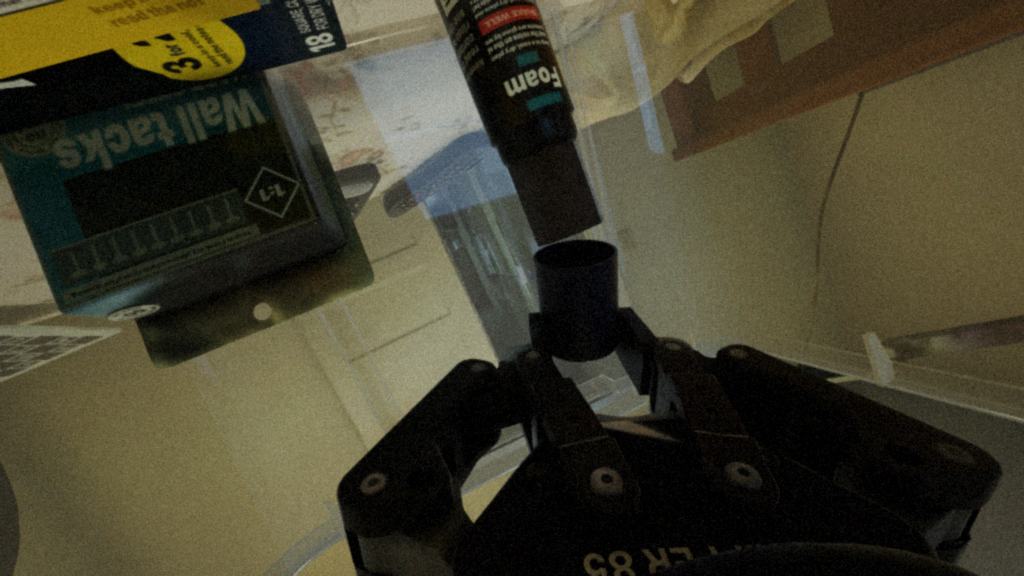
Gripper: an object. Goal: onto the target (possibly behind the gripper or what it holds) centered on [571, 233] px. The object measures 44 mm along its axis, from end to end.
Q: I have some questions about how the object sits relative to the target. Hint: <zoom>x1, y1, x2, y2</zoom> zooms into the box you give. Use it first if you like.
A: <zoom>490, 200, 660, 370</zoom>
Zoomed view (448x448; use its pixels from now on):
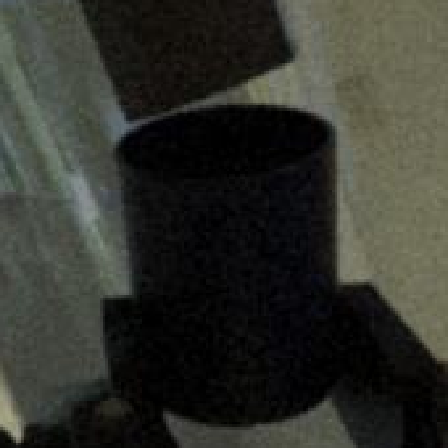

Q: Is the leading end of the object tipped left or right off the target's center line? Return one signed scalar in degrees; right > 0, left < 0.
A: 15

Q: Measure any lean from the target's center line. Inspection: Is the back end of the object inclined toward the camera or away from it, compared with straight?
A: The back end is inclined 13° away from the camera.

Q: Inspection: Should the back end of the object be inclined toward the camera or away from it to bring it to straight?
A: The back end should be inclined 13° toward the camera.
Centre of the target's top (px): (213, 87)
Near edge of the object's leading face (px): (229, 181)
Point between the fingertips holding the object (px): (233, 344)
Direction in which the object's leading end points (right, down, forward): [-0.14, -0.90, -0.41]
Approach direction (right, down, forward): [-0.38, -0.91, -0.15]
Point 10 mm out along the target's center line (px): (236, 147)
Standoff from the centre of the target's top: 8.0 mm
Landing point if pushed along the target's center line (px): (204, 91)
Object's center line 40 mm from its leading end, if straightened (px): (308, 367)
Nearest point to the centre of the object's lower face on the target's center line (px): (231, 135)
